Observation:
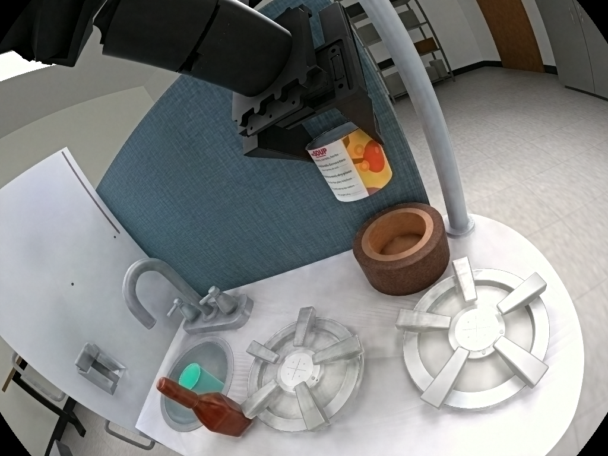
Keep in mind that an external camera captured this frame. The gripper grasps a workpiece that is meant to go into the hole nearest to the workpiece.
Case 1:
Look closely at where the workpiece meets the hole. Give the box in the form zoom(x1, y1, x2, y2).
zoom(270, 90, 490, 310)
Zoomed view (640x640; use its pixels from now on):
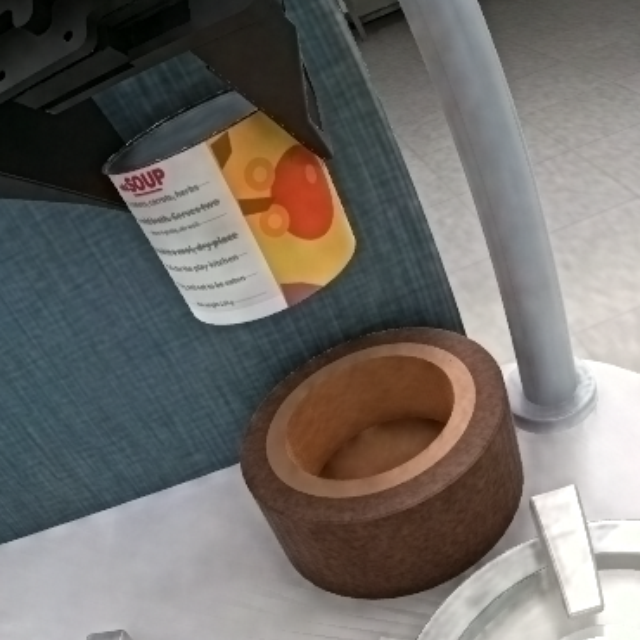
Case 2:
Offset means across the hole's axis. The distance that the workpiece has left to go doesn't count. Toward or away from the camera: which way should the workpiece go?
Toward the camera
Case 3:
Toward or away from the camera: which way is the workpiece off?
Away from the camera
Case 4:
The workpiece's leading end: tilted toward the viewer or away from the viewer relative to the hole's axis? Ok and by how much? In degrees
Toward, 1°
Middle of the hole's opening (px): (367, 413)
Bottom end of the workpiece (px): (271, 271)
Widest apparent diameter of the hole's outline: 178 px
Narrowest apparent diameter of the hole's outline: 111 px
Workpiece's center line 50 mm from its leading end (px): (202, 135)
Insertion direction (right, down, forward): [0.50, 0.74, 0.45]
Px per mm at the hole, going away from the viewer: 1.7
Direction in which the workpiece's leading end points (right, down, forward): [0.50, 0.75, 0.43]
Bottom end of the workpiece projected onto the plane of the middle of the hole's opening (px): (338, 415)
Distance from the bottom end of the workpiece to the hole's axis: 12.1 mm
